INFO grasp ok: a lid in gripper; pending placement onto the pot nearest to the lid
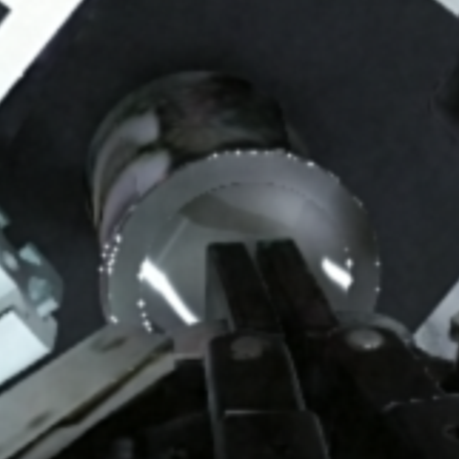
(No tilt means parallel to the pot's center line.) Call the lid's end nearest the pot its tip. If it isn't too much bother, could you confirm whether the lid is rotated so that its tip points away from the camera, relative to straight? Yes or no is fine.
Yes
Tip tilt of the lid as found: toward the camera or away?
As found, the tip is tilted 4° away from the camera.
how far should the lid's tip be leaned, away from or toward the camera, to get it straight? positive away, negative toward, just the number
-4°
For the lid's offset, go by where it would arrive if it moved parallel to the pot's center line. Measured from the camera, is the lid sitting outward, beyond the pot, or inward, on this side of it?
Inward
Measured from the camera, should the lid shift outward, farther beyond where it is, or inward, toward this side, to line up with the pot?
Outward
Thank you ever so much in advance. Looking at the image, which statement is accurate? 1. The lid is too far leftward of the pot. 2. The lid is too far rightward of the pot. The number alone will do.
2
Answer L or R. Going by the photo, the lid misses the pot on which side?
R
